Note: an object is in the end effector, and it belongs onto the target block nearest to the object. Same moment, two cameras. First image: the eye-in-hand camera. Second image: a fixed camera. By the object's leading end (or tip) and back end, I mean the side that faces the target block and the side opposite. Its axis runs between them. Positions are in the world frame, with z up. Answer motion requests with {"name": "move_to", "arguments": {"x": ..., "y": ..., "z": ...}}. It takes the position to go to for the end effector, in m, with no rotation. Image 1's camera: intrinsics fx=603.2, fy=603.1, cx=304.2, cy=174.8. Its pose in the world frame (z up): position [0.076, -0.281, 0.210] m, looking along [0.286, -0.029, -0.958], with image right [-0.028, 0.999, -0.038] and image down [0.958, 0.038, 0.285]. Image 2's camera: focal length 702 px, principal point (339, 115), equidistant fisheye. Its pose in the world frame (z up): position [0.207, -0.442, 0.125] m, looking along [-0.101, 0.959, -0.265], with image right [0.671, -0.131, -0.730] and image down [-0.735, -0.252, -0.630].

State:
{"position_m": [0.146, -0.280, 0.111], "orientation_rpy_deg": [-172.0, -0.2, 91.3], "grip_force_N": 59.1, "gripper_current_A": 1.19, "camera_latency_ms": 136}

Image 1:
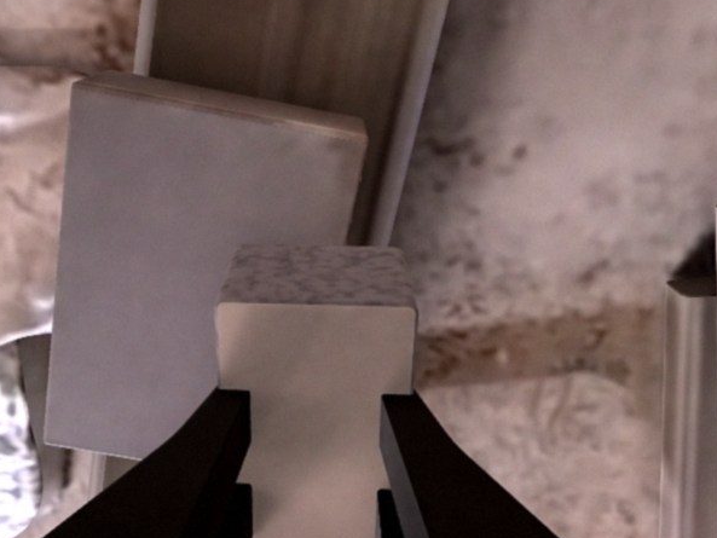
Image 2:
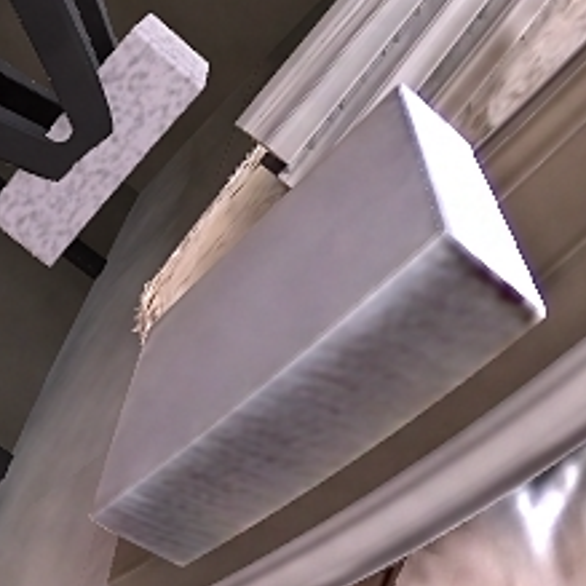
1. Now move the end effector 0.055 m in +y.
{"name": "move_to", "arguments": {"x": 0.146, "y": -0.225, "z": 0.111}}
